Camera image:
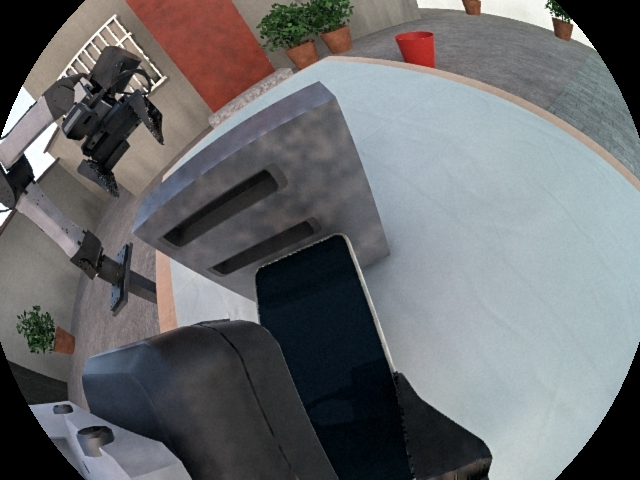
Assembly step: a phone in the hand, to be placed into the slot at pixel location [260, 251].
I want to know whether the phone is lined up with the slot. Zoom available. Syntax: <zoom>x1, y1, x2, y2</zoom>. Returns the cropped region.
<zoom>200, 120, 560, 480</zoom>
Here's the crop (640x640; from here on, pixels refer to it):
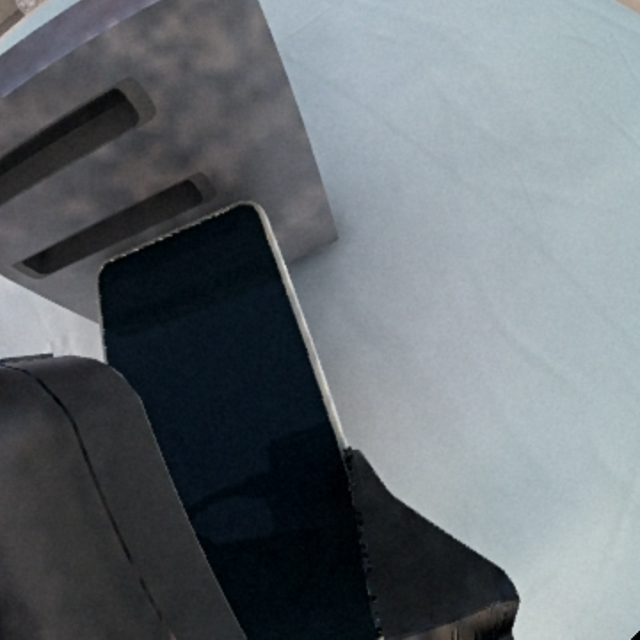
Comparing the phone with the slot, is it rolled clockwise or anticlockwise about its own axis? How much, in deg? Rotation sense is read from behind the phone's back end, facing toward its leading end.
1° clockwise
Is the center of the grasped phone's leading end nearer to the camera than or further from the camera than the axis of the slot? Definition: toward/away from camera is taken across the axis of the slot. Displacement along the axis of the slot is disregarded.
Further
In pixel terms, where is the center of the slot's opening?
(106, 233)
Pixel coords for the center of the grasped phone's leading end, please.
(174, 235)
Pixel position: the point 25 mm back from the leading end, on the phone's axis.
(185, 287)
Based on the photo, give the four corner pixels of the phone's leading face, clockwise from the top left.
(99, 261), (246, 196), (253, 208), (111, 269)
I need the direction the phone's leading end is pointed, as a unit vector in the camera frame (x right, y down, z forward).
[-0.22, -0.78, 0.59]
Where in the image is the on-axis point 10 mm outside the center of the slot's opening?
(108, 253)
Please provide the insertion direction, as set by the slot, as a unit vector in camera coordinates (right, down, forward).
[-0.23, -0.78, 0.59]
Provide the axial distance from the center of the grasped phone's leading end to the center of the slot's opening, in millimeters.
1.4
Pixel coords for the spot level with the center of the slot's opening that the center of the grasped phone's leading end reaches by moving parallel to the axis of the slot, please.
(173, 233)
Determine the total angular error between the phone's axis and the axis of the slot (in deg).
0
